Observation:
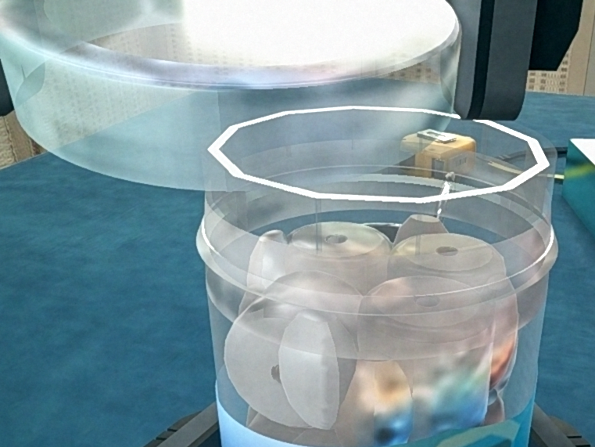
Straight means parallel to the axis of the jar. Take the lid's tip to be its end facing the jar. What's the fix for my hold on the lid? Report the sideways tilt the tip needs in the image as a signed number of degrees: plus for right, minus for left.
2°
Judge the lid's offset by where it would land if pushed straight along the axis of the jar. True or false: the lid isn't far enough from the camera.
True
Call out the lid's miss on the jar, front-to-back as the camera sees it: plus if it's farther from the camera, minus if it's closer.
-4.7 mm
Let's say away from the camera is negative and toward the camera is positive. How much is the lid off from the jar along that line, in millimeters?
+4.7 mm
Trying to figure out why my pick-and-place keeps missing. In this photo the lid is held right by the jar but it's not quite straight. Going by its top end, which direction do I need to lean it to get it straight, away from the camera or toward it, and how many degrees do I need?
Away from the camera, 10°
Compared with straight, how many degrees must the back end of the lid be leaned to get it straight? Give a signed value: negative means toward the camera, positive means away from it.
+10°
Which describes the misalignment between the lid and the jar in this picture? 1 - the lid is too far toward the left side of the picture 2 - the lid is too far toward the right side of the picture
1
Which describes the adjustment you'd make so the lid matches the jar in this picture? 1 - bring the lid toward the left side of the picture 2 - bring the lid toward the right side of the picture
2
